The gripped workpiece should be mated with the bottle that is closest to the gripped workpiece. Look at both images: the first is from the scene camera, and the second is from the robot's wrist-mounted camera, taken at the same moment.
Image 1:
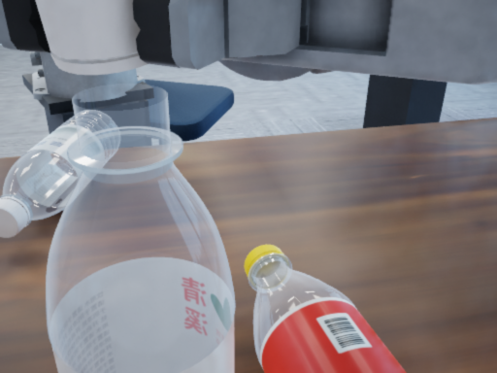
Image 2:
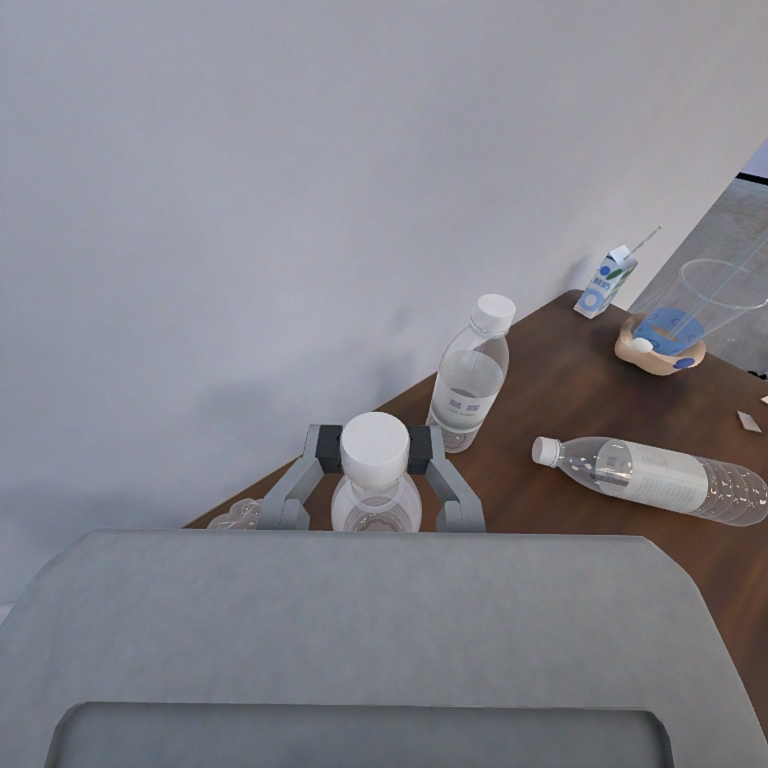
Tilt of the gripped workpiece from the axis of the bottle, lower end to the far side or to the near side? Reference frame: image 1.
far side
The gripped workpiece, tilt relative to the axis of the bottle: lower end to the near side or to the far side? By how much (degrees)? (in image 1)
far side, 8°
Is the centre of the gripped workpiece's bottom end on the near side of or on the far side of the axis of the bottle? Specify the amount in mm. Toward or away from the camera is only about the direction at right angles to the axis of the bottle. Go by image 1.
far side, 0.2 mm
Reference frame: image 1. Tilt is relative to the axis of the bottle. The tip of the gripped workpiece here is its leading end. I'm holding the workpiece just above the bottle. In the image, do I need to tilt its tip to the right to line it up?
No
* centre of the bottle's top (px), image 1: [126, 143]
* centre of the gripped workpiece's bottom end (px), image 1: [114, 51]
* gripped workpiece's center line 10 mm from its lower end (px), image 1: [104, 13]
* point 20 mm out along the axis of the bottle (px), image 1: [118, 76]
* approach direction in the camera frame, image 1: [-0.01, 0.89, 0.46]
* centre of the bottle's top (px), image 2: [374, 480]
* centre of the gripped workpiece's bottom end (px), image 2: [374, 460]
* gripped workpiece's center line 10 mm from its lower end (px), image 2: [374, 447]
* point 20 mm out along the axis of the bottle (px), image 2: [374, 465]
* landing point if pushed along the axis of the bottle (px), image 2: [375, 480]
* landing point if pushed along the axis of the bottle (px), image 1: [124, 143]
